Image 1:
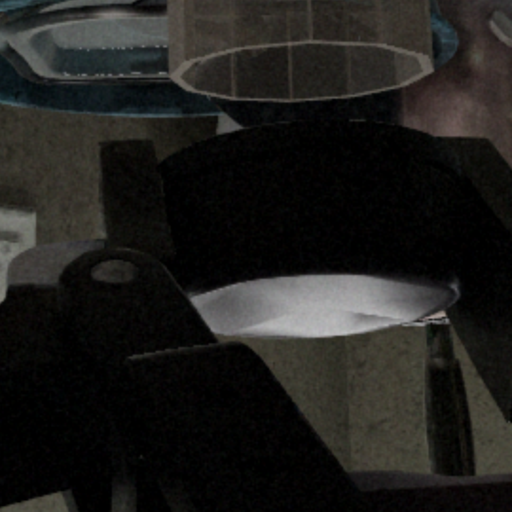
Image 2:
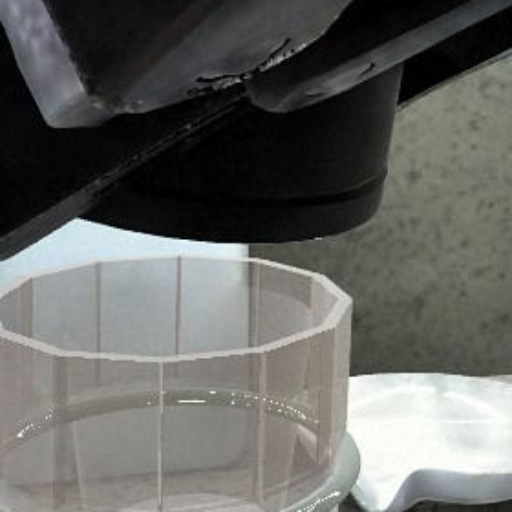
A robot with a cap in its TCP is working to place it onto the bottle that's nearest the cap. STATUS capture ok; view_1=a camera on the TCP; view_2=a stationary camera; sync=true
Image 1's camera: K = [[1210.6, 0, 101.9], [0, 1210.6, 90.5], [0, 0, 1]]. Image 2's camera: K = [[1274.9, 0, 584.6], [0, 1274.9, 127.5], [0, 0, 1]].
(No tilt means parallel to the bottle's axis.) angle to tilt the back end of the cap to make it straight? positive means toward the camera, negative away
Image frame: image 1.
-11°
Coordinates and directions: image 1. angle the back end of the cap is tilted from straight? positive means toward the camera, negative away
+11°
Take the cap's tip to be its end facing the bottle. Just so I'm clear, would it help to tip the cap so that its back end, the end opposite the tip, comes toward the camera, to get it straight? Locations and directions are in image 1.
No
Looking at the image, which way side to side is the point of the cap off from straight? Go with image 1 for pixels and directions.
Left
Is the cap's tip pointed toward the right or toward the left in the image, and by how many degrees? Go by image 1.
Toward the left, 3°
